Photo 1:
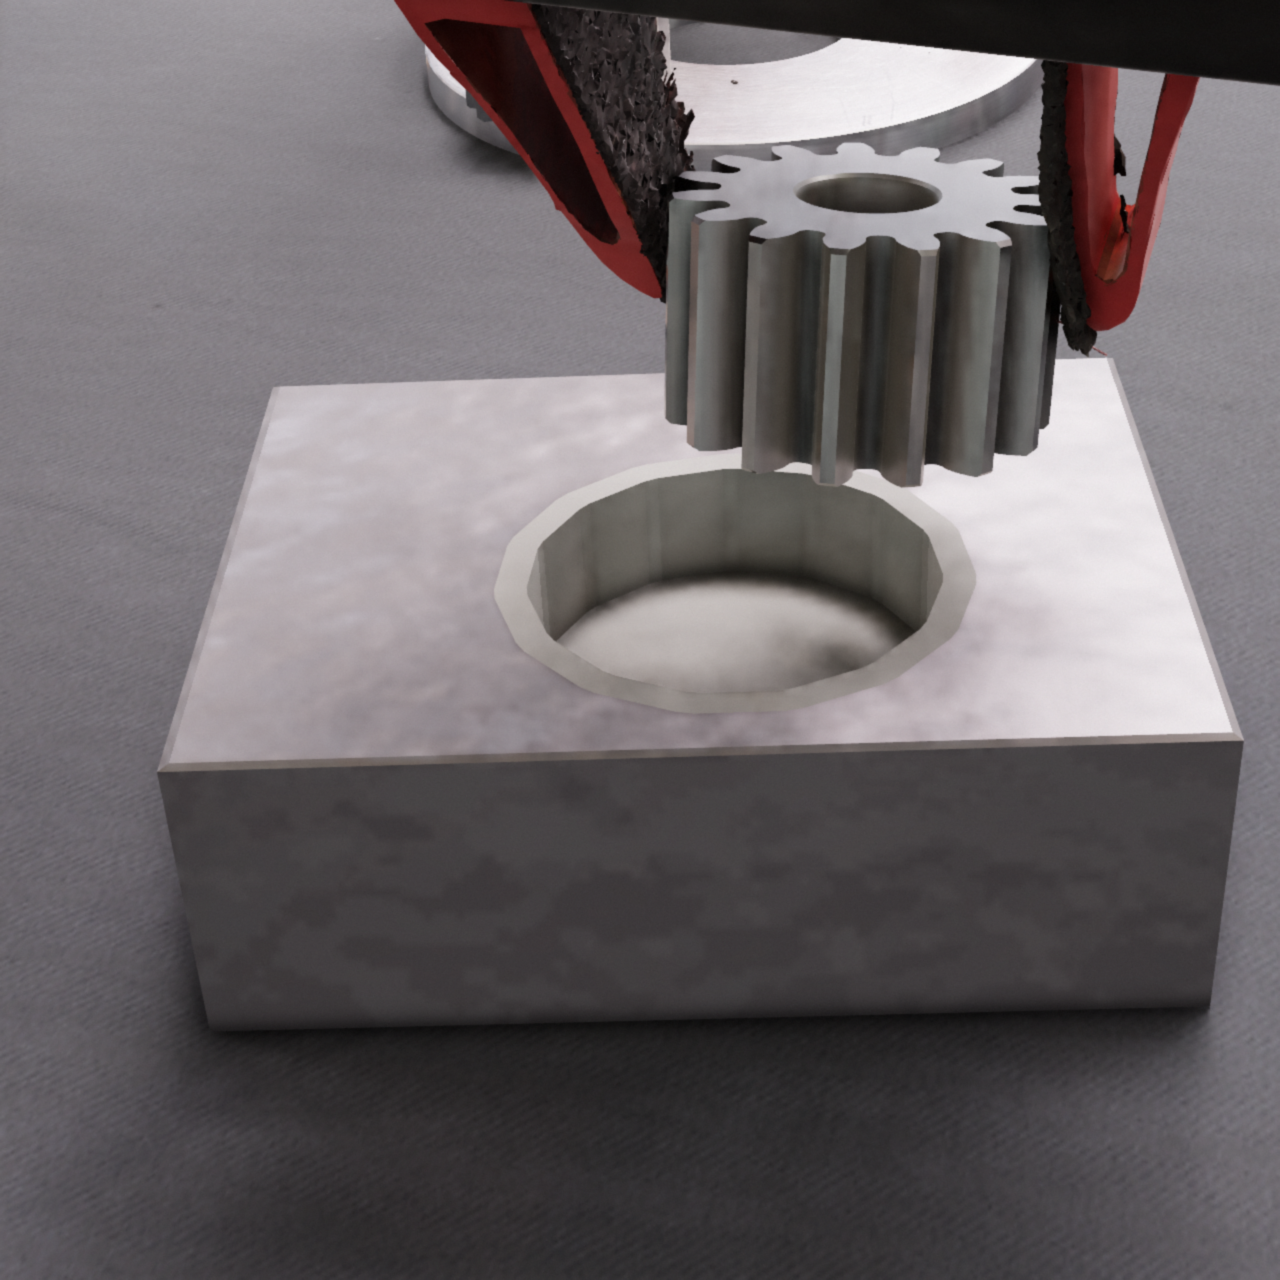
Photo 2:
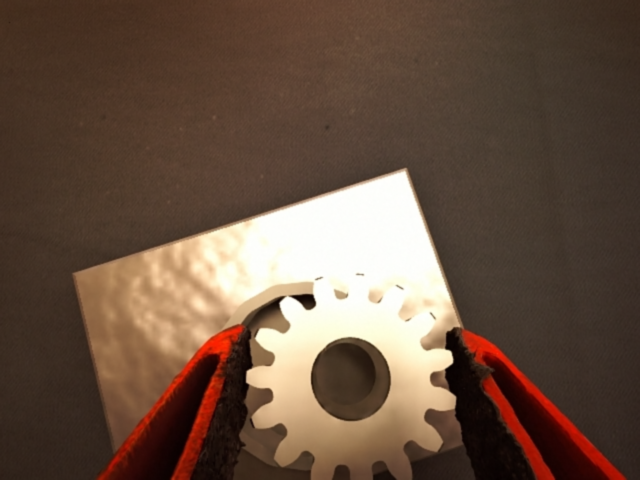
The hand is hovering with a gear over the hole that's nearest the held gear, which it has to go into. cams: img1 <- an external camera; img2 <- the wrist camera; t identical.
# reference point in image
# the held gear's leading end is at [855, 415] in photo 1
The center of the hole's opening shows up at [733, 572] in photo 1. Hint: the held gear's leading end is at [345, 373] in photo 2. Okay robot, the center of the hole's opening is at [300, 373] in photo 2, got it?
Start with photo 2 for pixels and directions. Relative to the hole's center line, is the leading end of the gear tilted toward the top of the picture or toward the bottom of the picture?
down

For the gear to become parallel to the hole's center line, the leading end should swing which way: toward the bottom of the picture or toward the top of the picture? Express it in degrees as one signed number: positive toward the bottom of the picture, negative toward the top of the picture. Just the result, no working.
-8

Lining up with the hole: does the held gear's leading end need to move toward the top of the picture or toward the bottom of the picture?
down

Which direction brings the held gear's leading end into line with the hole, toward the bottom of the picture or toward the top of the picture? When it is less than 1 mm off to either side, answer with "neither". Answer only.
down

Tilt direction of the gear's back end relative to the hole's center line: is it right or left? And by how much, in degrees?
1 degree right

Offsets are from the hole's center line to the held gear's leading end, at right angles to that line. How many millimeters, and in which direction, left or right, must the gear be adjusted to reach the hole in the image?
13 mm, left

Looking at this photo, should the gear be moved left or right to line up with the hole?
It should be moved left.
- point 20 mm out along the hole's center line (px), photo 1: [729, 421]
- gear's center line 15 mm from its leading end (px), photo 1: [862, 285]
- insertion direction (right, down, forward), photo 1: [0.04, 0.83, 0.56]
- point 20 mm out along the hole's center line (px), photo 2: [294, 387]
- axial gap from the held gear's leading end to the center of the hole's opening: 20 mm
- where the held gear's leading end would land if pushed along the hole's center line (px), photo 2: [344, 360]
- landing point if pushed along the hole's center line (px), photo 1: [853, 570]

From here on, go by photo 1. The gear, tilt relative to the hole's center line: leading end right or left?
left

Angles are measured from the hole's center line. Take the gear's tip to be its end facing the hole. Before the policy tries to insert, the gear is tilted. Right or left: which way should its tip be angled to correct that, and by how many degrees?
Right, 3 degrees
